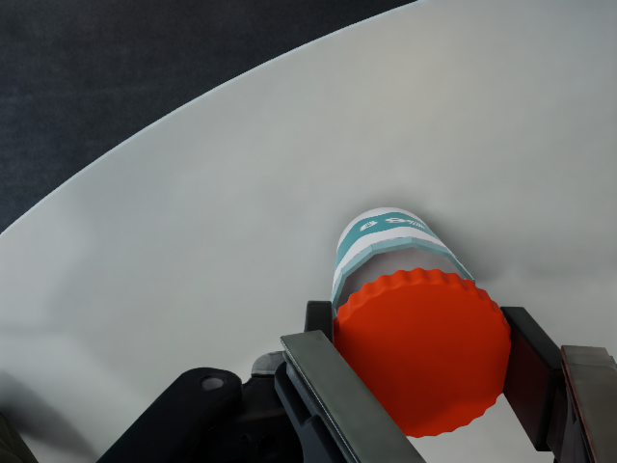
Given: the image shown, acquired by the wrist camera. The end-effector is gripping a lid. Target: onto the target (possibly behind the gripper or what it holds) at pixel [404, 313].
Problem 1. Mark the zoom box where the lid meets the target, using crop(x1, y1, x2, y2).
crop(260, 183, 540, 463)
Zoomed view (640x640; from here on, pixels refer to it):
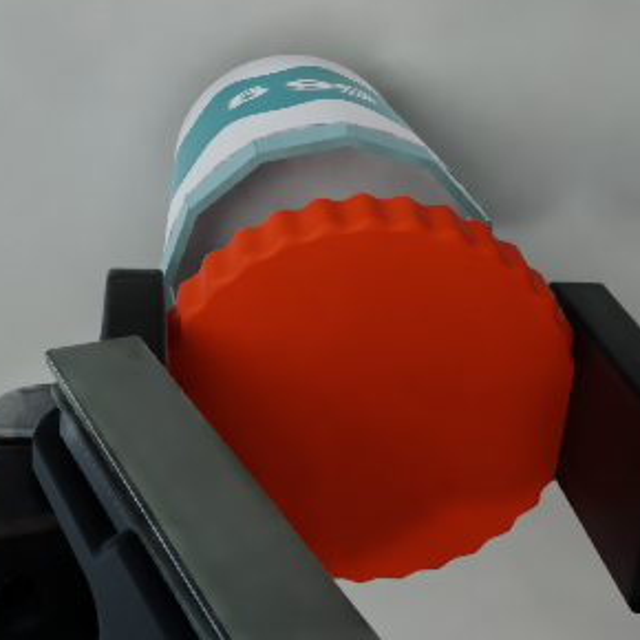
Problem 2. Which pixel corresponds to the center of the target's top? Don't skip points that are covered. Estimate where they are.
[330, 297]
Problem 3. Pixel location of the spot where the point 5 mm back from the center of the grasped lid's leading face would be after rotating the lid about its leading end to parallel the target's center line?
[362, 399]
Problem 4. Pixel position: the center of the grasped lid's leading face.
[355, 378]
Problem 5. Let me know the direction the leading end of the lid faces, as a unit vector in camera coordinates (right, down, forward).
[0.02, -0.37, 0.93]
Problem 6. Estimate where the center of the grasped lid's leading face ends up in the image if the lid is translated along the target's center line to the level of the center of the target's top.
[338, 324]
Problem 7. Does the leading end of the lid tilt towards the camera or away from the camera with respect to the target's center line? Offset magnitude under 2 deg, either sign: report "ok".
Towards
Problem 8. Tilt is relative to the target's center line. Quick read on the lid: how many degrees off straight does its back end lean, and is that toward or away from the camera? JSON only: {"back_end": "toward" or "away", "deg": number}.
{"back_end": "away", "deg": 3}
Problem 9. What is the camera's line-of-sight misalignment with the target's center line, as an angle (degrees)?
28 deg
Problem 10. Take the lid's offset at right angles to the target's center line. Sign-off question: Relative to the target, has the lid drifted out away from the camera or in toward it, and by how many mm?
Out away from the camera, 4 mm
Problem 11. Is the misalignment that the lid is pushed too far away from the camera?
Yes
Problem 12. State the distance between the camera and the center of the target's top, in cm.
18.0 cm
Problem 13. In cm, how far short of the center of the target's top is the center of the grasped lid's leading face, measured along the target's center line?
1.4 cm
